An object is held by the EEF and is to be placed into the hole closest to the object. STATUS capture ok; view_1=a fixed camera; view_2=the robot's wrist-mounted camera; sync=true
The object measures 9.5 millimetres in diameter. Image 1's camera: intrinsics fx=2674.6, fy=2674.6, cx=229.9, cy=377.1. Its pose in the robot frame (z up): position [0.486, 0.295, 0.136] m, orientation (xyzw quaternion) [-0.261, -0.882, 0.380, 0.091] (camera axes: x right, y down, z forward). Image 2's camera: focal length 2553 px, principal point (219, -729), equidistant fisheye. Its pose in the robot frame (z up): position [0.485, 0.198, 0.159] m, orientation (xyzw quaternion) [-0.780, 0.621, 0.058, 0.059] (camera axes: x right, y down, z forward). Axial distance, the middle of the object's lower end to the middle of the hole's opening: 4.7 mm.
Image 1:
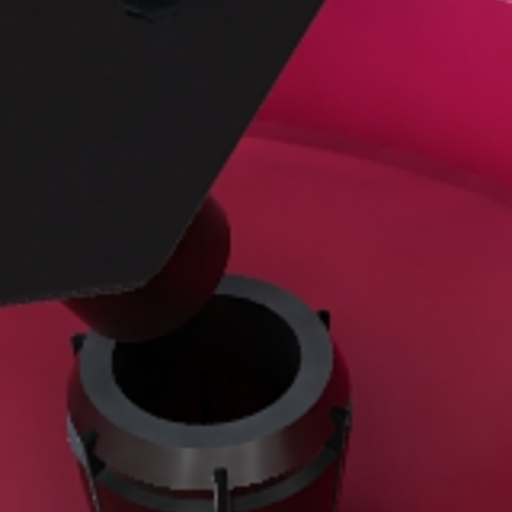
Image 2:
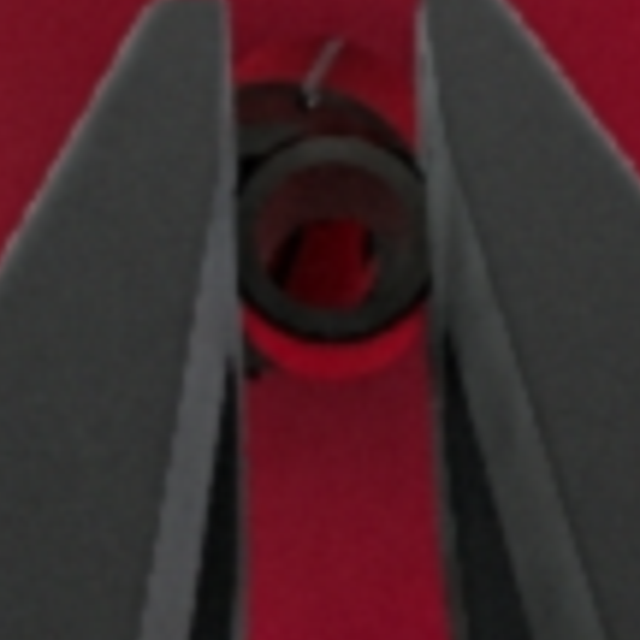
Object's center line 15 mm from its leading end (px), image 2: (333, 235)
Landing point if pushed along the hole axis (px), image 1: (158, 328)
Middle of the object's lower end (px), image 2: (332, 283)
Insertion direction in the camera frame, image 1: [0.04, 0.72, 0.69]
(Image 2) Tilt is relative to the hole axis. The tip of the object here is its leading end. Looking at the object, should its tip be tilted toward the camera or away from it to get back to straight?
toward
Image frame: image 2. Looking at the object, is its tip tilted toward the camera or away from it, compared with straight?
away
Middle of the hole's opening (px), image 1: (206, 358)
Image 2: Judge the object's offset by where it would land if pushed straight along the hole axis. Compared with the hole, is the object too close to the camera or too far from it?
Too close
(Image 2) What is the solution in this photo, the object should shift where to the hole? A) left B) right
A
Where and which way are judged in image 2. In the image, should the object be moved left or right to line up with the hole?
Left
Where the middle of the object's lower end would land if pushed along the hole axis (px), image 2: (344, 249)
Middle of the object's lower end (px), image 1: (154, 264)
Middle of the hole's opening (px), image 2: (274, 248)
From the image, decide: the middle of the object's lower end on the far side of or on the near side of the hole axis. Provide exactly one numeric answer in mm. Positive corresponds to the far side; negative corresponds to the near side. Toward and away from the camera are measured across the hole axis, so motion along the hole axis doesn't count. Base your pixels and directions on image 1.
+2.5
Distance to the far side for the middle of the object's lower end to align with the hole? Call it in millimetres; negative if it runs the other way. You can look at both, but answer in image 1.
-2.5
